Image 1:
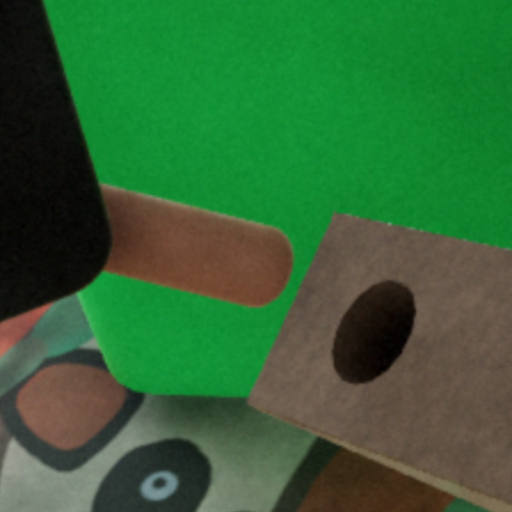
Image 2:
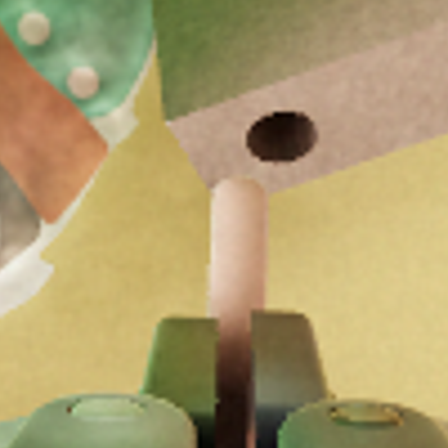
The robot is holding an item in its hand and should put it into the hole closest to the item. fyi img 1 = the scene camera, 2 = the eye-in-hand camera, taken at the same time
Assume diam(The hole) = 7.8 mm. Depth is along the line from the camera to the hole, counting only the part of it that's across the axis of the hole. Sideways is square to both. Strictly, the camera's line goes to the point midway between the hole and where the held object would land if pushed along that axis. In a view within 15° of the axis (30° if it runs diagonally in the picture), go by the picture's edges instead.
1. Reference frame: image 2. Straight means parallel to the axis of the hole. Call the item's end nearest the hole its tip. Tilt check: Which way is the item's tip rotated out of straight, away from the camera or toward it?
The tip is rotated 12° toward the camera.
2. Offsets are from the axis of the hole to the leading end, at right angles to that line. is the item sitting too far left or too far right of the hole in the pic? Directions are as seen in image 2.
too far left
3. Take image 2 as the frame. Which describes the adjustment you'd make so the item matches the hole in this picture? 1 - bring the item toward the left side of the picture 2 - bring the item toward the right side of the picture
2
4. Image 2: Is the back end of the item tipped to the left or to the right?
left
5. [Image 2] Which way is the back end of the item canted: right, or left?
It's canted left.
